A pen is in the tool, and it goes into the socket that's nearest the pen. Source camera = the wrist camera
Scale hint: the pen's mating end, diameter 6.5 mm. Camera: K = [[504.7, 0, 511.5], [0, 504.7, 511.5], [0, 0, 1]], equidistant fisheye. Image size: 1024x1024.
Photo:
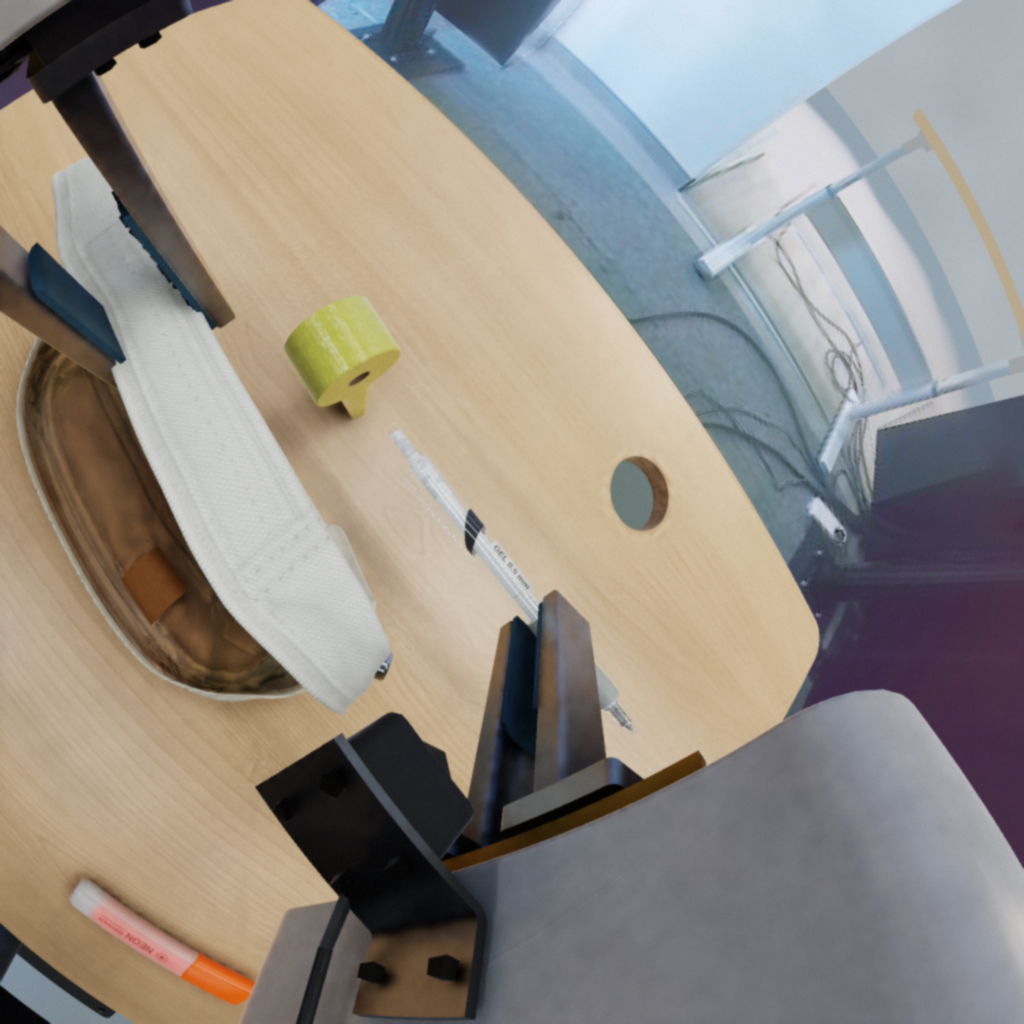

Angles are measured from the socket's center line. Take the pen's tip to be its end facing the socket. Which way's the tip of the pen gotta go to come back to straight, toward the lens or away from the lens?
Toward

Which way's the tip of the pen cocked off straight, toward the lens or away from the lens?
Away

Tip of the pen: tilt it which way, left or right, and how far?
4° to the right
